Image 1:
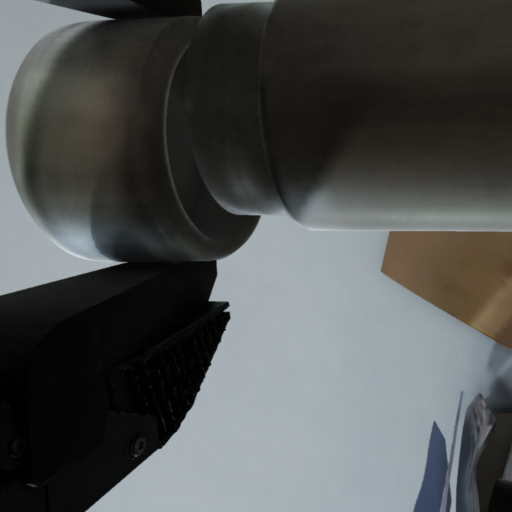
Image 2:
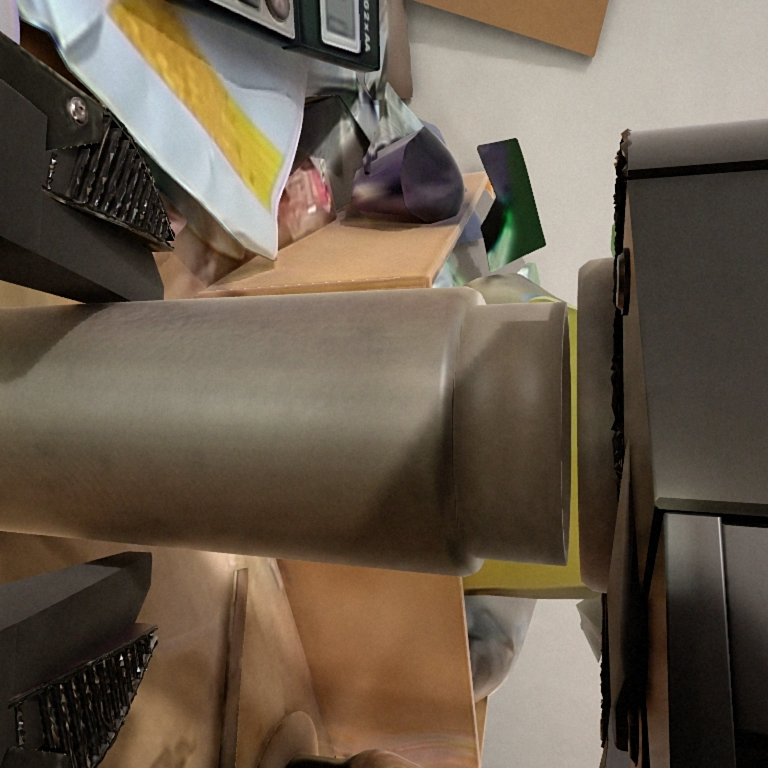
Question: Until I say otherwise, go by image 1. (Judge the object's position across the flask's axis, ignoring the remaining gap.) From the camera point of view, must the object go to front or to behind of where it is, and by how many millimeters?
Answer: To behind, 2.9 mm

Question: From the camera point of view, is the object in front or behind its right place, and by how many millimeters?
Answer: In front, 2.9 mm

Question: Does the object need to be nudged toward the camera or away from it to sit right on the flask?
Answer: Away from it

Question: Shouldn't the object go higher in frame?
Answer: Yes

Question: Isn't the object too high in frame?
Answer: No

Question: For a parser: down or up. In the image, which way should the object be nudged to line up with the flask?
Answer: up
